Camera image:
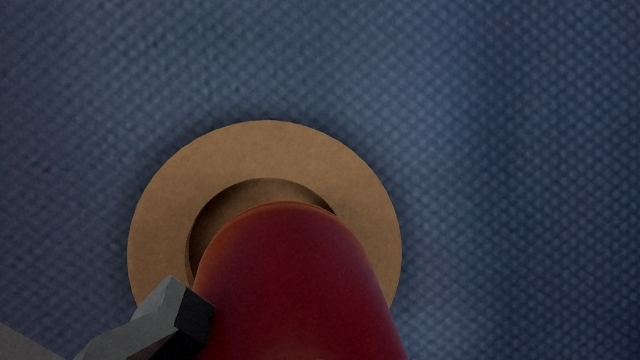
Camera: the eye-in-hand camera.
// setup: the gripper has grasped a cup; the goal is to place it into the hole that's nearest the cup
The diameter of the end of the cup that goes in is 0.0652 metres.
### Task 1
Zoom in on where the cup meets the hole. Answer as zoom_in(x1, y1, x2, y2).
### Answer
zoom_in(80, 10, 430, 360)
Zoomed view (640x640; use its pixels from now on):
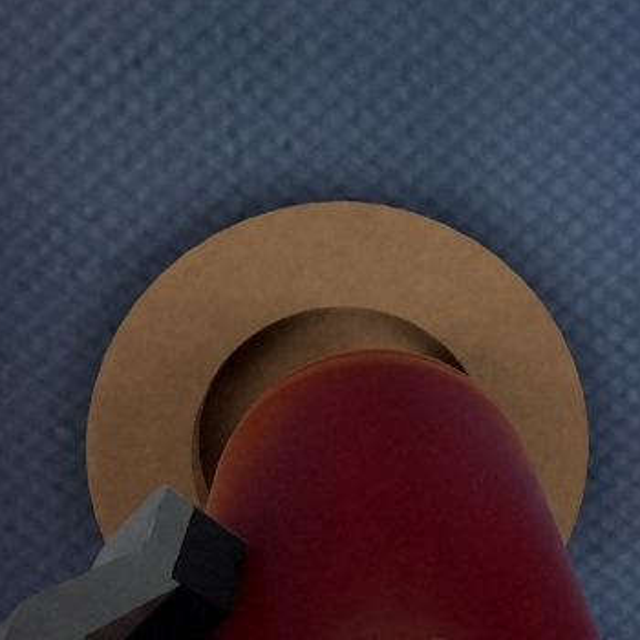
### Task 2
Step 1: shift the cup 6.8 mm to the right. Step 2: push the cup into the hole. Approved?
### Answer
No. That move goes the wrong way. Swing the cup's rear end 15 degrees toward the top of the picture, pivoting on its leading end. Shift the cup 6.8 mm to the left. Then push it straight in.
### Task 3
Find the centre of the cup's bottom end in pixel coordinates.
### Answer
(374, 477)
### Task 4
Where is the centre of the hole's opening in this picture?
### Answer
(342, 454)
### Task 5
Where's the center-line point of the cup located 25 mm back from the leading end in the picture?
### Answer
(378, 545)
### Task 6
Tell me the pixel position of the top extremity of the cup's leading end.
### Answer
(374, 345)
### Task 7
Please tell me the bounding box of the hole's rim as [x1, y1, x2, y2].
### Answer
[191, 306, 489, 596]
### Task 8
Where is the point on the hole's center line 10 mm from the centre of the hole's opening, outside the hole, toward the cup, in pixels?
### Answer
(342, 465)
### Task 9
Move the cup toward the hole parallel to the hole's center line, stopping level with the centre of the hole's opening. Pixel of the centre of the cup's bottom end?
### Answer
(371, 450)
